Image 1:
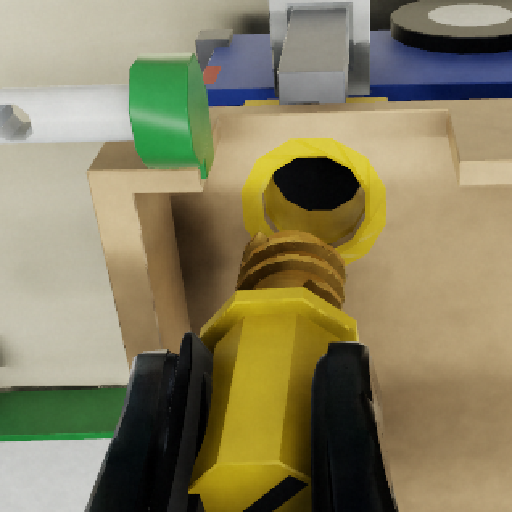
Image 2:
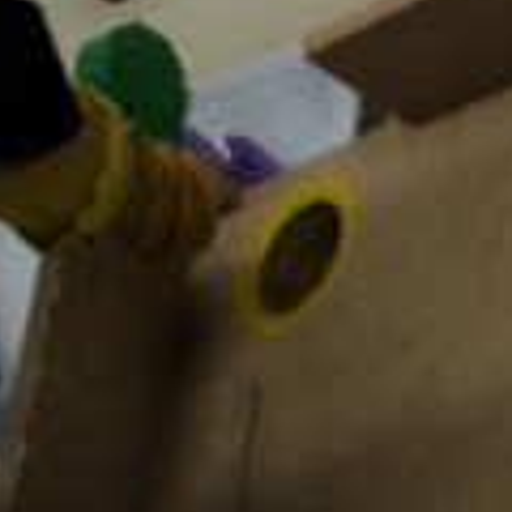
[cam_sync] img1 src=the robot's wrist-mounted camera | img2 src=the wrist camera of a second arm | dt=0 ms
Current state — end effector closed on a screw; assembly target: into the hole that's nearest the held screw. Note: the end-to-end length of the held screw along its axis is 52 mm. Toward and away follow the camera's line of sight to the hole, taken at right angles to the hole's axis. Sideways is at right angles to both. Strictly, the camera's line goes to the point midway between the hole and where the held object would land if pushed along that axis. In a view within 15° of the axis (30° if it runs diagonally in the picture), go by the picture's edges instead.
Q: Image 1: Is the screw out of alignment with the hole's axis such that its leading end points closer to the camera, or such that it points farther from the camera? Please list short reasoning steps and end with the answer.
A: Leading end at [294, 262]
50 mm back along its center line: [262, 495]
If it were straight, that would be at [271, 455]
The difference has a component of 44.4 px farther from the camera
At about 5.6 px/mm, that's 44.4 / 5.6 = 7.9 mm
Its rear end leans asin(7.9 / 50) = 9° that way, so its leading end points closer to the camera
Answer: Closer

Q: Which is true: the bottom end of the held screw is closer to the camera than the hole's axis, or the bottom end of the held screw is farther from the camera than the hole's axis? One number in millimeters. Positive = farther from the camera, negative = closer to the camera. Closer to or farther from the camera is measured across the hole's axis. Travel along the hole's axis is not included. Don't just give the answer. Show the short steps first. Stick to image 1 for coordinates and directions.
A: Image 1: leading end at [294, 262], hole at [313, 208]
Image 2: leading end at [193, 217], hole at [294, 255]
Let g be the gap along the axis, d the offset away from image 1's camera, and s the offset to the right in image 1
s ≈ -2.4 mm
In image 1 it looks 9.4 mm out along the axis: 0.43 g + 0.9 d + 0.02 s = 9.4
In image 2 it looks 15.8 mm out along the axis: 0.86 g - 0.23 d - 0.46 s = 15.8
Solving: g = 17.6 mm, d = 2.1 mm
Answer: +2.1
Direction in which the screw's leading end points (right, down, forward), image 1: [0.06, -0.73, 0.68]
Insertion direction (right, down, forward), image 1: [0.04, -0.61, 0.79]
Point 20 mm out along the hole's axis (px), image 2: [194, 196]
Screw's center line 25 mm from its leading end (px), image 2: [52, 165]
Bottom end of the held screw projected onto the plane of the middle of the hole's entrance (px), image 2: [281, 269]
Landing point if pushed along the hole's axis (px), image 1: [300, 216]

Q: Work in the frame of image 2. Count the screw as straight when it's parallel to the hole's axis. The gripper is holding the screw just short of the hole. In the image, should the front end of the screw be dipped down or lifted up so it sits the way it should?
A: down

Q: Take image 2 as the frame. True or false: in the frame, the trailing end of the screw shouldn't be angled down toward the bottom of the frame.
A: True
